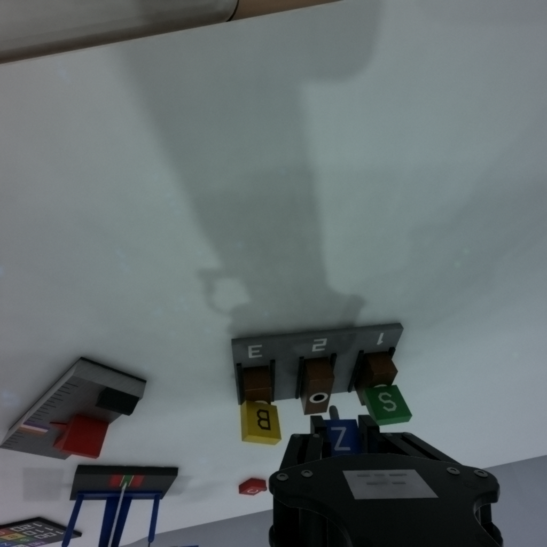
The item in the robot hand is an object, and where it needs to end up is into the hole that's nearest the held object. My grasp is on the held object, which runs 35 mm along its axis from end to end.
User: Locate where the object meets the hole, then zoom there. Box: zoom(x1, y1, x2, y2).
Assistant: zoom(270, 380, 370, 480)
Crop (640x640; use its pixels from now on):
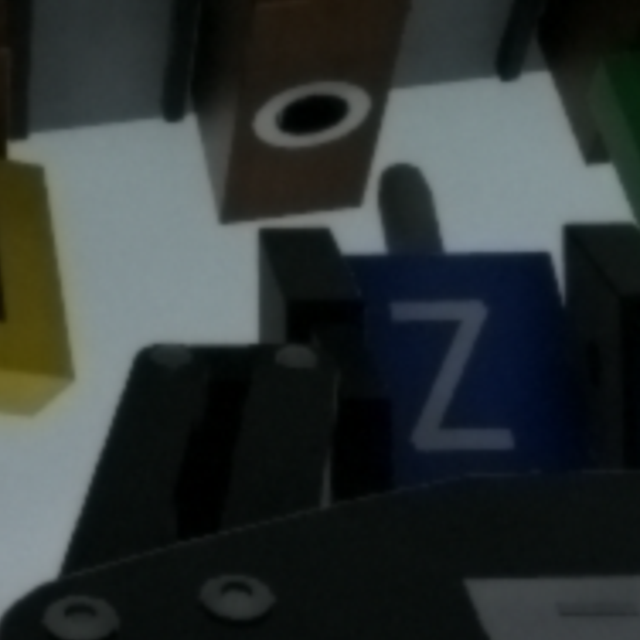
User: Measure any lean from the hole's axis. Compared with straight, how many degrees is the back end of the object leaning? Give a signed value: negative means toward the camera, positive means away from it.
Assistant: -3°
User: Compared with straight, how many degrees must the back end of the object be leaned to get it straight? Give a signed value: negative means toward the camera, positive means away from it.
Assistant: +3°
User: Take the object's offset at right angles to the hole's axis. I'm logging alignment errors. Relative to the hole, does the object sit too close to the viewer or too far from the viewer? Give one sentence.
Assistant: It sits too close to the viewer.
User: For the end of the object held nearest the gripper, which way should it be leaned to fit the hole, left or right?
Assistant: right
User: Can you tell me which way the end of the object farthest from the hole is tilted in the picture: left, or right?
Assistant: Left
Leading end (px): [400, 172]
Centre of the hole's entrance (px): [312, 114]
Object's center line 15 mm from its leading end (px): [427, 312]
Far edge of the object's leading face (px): [403, 184]
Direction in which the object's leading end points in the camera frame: [-0.02, -0.59, 0.81]
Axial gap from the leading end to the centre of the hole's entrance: 12.6 mm
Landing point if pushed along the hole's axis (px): [367, 66]
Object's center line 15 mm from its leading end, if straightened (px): [442, 313]
